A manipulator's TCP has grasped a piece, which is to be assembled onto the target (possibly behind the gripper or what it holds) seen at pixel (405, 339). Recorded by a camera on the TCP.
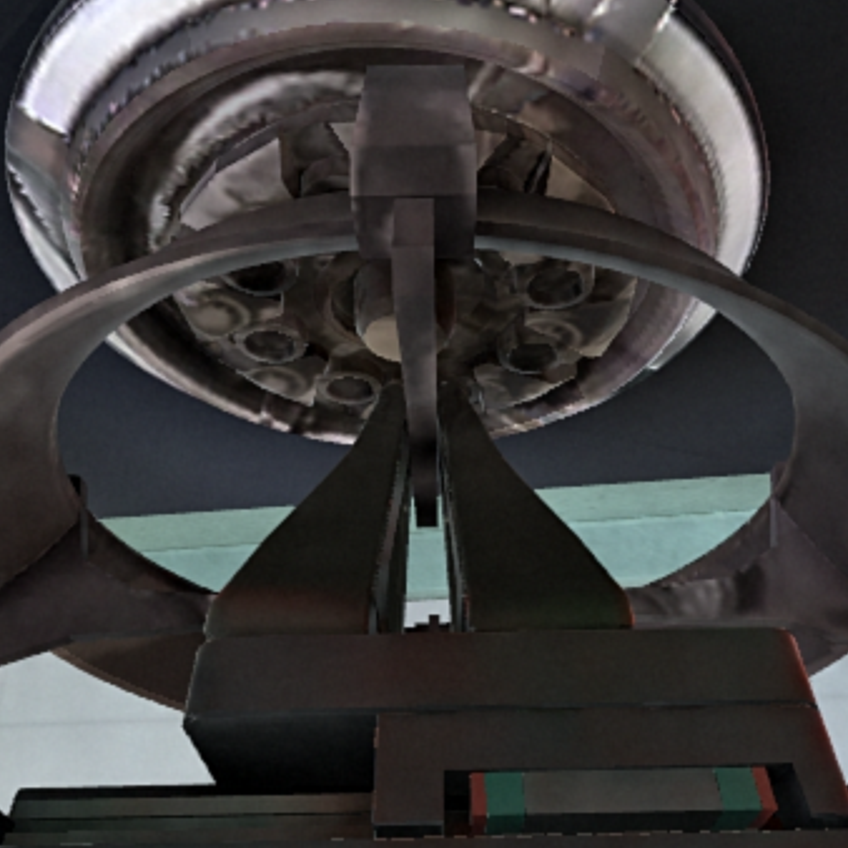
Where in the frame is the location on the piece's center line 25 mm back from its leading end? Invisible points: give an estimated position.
[430, 542]

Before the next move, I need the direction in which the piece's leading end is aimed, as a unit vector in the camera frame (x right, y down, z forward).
[-0.02, -0.82, 0.57]

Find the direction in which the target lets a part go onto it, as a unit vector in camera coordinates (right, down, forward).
[-0.01, -0.89, 0.45]

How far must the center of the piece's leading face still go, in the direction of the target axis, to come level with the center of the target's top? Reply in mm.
44.6 mm

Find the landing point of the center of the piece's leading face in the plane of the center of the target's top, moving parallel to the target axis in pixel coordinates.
[429, 344]

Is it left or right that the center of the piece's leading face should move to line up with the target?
left

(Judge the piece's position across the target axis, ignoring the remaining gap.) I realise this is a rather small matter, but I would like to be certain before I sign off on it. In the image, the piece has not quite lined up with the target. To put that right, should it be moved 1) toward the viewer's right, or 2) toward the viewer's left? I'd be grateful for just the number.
2

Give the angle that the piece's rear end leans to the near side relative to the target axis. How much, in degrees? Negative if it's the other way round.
8

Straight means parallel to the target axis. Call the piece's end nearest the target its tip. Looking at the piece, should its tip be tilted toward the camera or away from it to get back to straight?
toward

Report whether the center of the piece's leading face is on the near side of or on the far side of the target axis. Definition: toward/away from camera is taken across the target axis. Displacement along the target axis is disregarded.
far side
